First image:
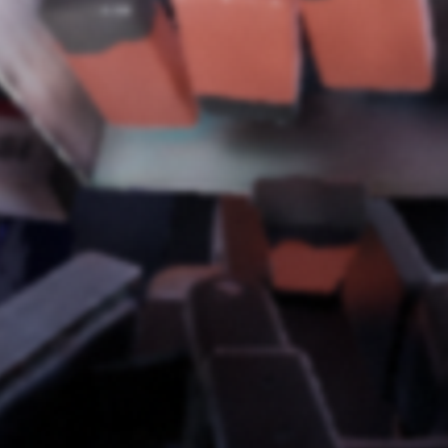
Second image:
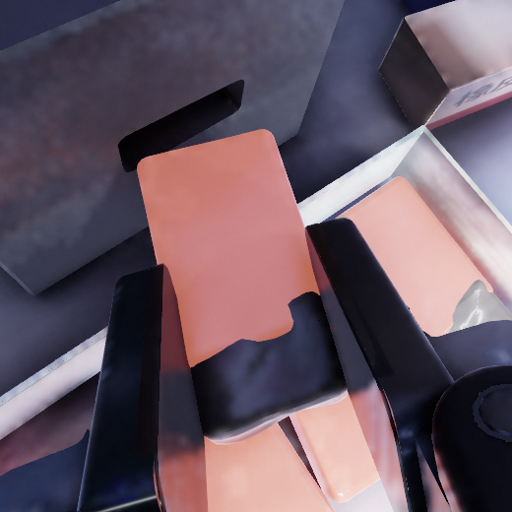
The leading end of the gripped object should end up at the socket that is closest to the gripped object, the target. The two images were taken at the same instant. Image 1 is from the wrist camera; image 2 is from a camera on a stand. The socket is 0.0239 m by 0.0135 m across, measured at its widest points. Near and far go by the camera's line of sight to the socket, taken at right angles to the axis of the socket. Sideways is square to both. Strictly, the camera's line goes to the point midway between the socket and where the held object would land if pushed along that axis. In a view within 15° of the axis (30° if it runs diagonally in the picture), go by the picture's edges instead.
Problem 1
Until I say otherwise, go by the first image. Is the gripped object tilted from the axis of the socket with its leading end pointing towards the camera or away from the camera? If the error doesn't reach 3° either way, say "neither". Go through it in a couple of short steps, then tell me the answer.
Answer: Leading end at (284, 267)
30 mm back along its center line: (302, 224)
If it were straight, that would be at (250, 206)
The difference has a component of 36.6 px towards the camera
At about 4.54 px/mm, that's 36.6 / 4.54 = 8.1 mm
Its tail end leans asin(8.1 / 30) = 16° that way, so its leading end points away from the camera
Final answer: Away

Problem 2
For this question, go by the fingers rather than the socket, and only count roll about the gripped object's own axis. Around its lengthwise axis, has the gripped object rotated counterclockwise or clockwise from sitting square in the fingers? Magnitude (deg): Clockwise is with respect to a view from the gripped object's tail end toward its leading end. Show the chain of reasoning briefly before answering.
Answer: Across its leading end, its midline runs from (234, 265) to (333, 268)
Square in the fingers, that would run from (234, 265) to (333, 267)
So it's rolled about 0°
Final answer: 0°

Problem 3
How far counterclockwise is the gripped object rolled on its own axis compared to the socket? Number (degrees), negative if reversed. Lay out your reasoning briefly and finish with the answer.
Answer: Across its leading end, its midline runs from (234, 265) to (333, 268)
Matched to the socket, that would run from (234, 259) to (333, 274)
So it's rolled about 7° counterclockwise
Final answer: +7

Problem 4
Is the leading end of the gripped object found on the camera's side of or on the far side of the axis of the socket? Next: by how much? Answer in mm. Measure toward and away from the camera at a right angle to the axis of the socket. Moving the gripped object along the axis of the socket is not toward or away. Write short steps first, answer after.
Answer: The first image: leading end at (284, 267), socket at (291, 281)
The second image: leading end at (207, 154), socket at (185, 124)
Let g be the gap along the axis, d the offset away from the first image's camera, and s the offset to the right in the first image
s ≈ 0.2 mm
In the first image it looks 3.5 mm out along the axis: 0.43 g + 0.9 d = 3.5
In the second image it looks 6.3 mm out along the axis: 0.92 g + 0.37 d + 0.13 s = 6.3
Solving: g = 6.5 mm, d = 0.8 mm
Final answer: Far side, 0.8 mm

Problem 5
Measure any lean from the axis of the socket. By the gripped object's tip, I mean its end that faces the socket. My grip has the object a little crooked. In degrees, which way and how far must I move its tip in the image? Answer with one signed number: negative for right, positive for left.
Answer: -13°
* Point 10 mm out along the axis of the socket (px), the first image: (281, 264)
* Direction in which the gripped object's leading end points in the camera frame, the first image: [0.04, 0.40, 0.91]
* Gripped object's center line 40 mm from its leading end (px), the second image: (275, 396)
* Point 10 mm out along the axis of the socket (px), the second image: (218, 168)
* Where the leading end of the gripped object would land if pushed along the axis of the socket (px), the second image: (186, 125)
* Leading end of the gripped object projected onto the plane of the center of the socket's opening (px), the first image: (290, 278)

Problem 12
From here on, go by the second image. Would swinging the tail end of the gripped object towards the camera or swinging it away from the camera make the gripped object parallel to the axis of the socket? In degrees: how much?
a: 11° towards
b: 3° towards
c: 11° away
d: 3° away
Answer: c

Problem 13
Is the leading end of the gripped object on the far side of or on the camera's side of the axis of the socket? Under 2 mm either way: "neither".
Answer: neither
